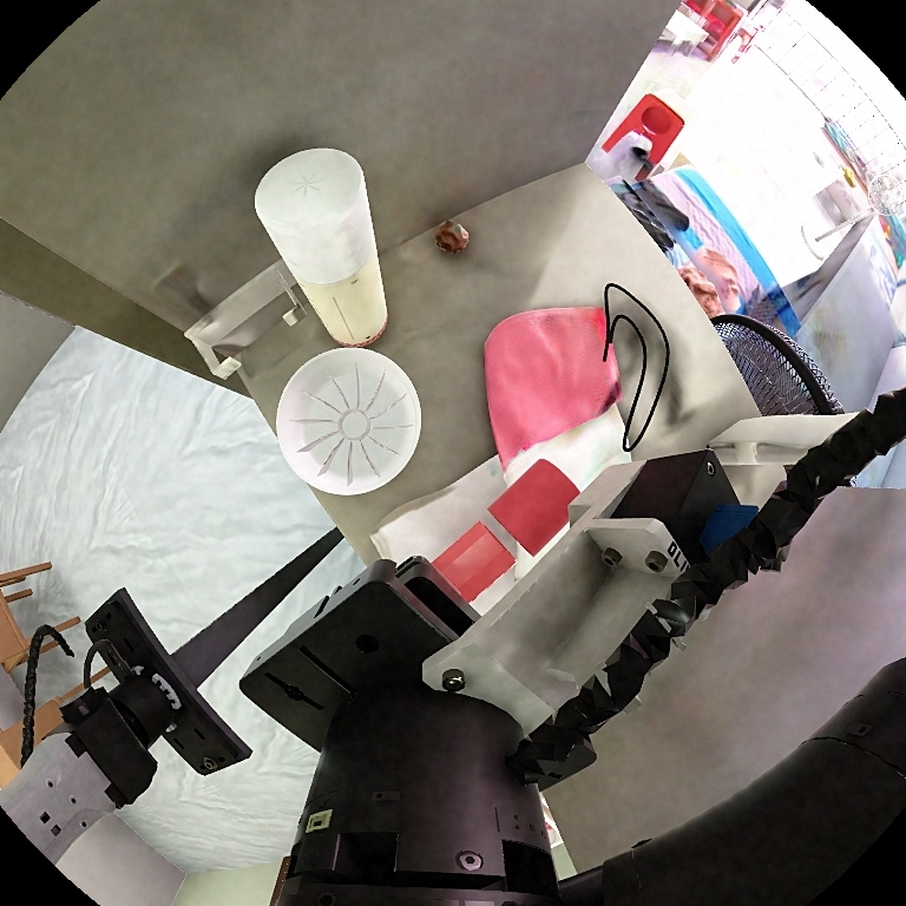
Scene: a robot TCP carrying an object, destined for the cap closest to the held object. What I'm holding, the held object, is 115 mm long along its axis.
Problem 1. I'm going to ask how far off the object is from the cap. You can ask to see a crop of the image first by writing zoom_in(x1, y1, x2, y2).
zoom_in(410, 460, 560, 610)
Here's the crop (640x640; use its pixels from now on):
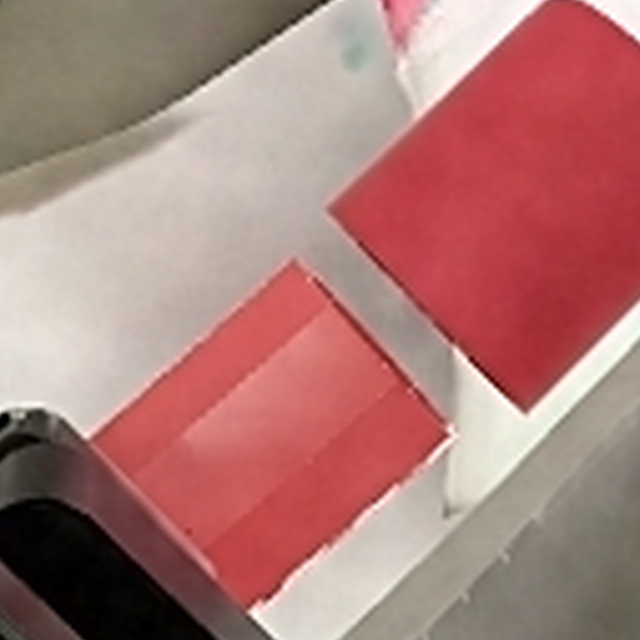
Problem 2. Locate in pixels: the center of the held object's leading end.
(377, 349)
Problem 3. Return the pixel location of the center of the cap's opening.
(424, 312)
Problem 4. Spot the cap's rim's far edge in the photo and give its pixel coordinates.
(423, 312)
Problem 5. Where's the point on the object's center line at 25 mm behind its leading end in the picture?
(211, 494)
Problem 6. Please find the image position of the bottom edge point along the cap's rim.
(520, 410)
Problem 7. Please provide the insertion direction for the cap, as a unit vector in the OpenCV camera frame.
[0.72, -0.69, 0.05]
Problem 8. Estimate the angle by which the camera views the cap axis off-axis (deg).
89 degrees
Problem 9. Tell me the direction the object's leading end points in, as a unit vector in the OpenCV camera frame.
[0.74, -0.67, 0.02]
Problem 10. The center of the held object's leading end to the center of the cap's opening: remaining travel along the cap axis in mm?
6.7 mm
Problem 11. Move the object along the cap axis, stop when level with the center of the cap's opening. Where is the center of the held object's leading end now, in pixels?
(421, 307)
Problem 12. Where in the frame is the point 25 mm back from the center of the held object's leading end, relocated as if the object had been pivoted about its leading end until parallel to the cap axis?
(215, 499)
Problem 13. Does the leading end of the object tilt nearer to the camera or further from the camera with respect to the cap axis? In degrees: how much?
Nearer, 1 degree
